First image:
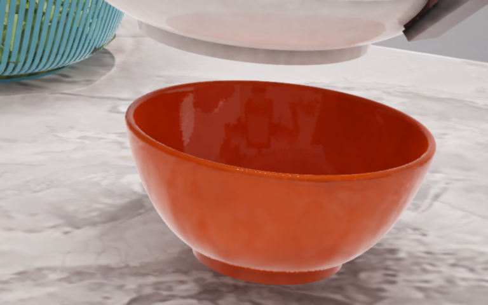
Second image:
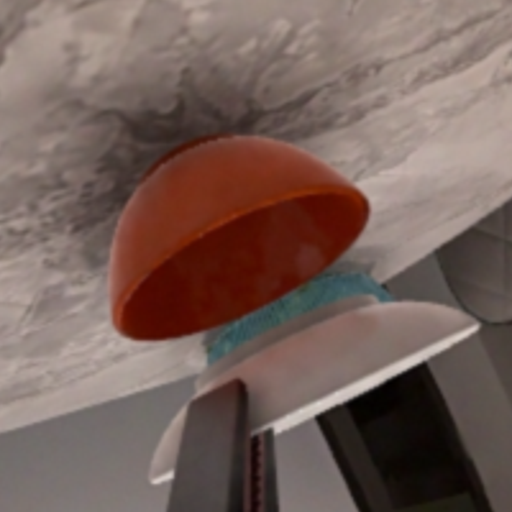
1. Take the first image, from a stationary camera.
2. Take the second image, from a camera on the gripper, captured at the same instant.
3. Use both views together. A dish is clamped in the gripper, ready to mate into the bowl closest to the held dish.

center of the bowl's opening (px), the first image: (281, 123)
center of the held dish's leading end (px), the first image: (254, 33)
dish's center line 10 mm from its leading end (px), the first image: (256, 7)
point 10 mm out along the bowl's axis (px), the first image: (283, 97)
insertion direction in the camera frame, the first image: [-0.09, 0.94, 0.32]
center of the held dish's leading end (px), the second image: (286, 343)
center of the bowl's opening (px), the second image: (247, 275)
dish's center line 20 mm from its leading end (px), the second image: (306, 385)
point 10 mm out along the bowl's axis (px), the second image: (258, 296)
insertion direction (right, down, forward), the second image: [-0.41, -0.89, 0.19]
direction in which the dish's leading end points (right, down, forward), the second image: [-0.41, -0.89, 0.19]
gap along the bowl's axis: 28.7 mm
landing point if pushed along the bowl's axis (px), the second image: (258, 287)
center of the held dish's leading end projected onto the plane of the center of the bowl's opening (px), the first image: (247, 106)
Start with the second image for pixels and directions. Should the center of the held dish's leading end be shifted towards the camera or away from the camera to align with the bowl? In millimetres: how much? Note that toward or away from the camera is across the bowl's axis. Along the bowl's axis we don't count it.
21.6 mm towards
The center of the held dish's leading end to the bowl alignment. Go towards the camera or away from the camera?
towards
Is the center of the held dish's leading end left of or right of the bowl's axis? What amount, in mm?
1.9 mm right
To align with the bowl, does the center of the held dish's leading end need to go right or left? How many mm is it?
1.9 mm left
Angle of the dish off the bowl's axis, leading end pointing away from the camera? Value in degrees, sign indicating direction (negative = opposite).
0
